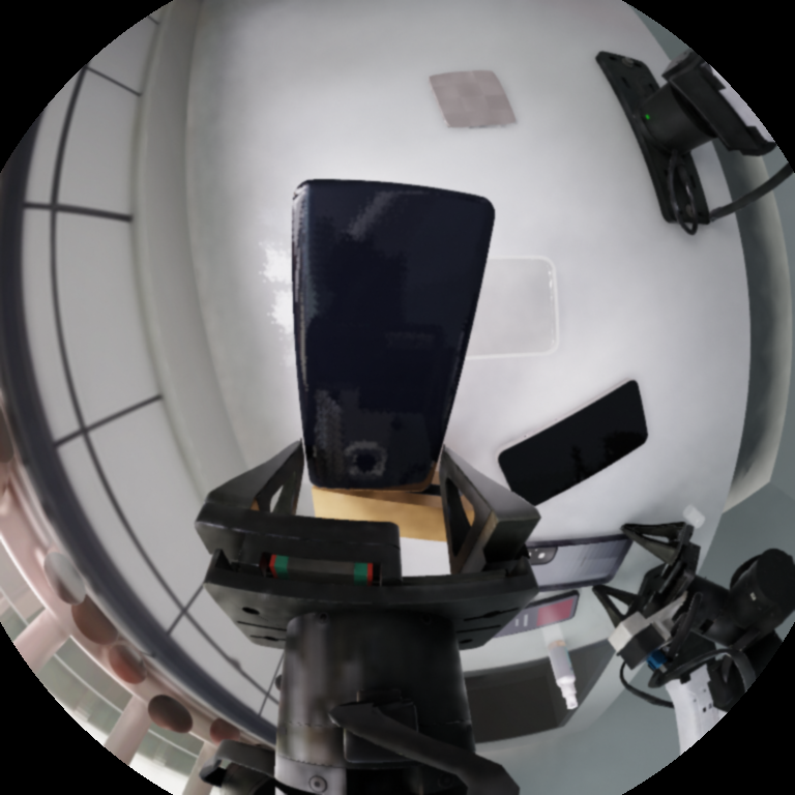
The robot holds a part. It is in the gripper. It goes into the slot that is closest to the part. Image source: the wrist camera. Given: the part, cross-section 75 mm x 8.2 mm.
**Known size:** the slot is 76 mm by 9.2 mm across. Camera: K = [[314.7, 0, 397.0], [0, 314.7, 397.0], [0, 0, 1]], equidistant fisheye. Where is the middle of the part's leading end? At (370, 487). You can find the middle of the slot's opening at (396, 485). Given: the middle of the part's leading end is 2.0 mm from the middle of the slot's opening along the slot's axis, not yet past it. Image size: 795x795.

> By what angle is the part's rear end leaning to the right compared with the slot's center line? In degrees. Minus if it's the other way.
1
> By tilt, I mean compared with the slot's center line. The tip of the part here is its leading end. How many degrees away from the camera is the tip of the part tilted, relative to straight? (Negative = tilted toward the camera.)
6°
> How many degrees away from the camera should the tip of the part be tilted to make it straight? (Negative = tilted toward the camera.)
-6°
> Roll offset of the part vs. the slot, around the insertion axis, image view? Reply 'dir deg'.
ccw 10
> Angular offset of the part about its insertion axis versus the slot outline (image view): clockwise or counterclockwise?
counterclockwise
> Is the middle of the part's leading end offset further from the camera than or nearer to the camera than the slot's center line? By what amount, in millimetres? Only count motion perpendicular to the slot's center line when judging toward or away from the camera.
6.5 mm nearer
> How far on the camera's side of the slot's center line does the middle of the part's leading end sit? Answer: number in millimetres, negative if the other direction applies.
6.5
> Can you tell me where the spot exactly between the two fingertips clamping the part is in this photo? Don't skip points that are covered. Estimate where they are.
(372, 453)
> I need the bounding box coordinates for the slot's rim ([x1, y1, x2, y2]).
[336, 471, 454, 497]
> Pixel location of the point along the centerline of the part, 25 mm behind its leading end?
(372, 461)
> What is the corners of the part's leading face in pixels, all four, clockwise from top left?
(316, 481), (423, 484), (424, 492), (315, 489)
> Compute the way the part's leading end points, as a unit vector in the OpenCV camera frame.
[-0.10, 0.80, 0.59]
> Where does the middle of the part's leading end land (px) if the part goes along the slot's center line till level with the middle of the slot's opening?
(370, 490)
